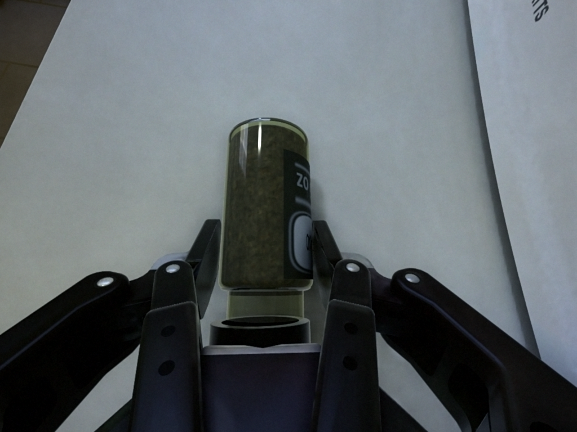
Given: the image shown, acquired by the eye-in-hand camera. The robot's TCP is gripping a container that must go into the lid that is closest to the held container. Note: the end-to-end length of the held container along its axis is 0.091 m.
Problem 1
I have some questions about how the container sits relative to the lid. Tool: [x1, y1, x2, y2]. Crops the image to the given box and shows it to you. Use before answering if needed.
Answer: [170, 110, 430, 370]
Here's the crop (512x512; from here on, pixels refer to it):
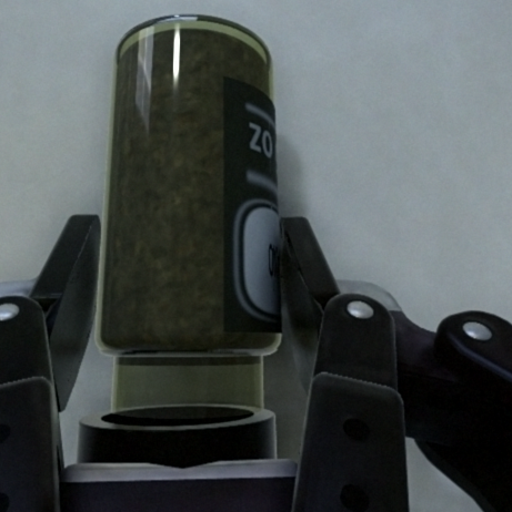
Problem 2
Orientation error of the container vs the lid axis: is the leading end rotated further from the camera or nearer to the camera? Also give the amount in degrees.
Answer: 0°
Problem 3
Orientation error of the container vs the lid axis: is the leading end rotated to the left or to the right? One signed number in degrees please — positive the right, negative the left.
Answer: -1
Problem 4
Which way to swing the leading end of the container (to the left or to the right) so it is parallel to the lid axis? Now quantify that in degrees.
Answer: 1° right
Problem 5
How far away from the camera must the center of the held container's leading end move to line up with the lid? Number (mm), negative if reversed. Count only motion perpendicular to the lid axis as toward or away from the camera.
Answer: 1.7
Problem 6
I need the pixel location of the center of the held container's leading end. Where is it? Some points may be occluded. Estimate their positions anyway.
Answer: (188, 408)
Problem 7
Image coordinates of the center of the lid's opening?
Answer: (178, 414)
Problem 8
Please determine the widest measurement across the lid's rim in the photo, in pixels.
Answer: 154
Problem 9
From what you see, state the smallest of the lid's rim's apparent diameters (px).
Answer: 20
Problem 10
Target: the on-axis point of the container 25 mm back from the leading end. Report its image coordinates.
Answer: (190, 298)
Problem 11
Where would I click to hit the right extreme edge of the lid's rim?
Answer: (254, 412)
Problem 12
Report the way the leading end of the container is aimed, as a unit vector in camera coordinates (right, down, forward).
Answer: [0.01, 0.96, -0.26]
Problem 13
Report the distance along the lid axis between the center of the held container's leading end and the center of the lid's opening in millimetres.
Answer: 1.5 mm
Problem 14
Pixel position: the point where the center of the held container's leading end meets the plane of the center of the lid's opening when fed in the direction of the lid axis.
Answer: (188, 415)
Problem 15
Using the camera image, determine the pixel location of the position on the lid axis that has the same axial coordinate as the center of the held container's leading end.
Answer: (178, 407)
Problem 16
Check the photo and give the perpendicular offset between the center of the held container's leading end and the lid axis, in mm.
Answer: 2.7
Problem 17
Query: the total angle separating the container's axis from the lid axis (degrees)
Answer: 1
